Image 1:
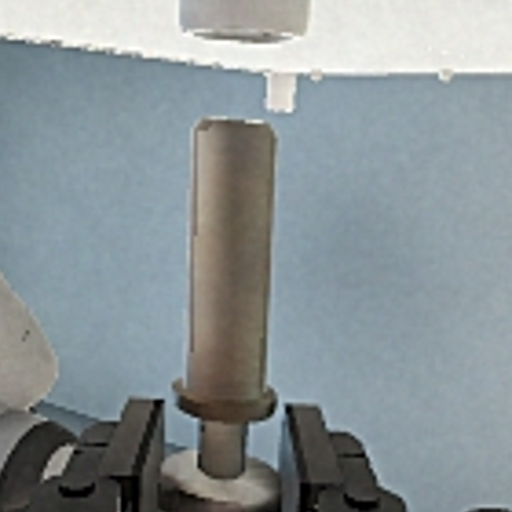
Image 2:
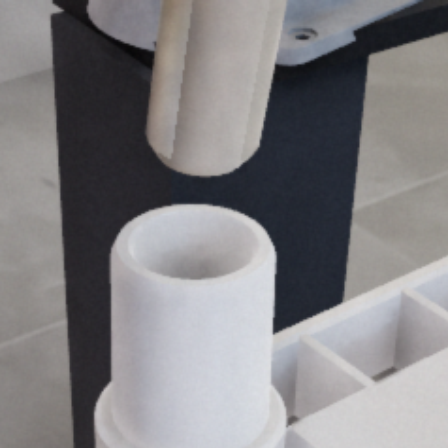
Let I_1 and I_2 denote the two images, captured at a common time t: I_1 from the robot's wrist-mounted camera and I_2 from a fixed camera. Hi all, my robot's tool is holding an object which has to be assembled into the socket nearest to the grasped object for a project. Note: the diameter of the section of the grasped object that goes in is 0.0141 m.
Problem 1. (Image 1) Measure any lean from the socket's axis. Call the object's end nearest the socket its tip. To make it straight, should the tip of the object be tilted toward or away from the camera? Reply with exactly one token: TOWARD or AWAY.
AWAY
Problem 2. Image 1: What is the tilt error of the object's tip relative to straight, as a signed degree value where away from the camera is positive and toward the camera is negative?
-6.1°
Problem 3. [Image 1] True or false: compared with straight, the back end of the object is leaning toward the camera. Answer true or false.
false
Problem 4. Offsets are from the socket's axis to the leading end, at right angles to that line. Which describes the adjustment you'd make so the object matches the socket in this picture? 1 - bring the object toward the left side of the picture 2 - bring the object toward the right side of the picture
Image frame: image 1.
2
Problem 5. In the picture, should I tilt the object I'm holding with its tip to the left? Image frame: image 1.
Yes
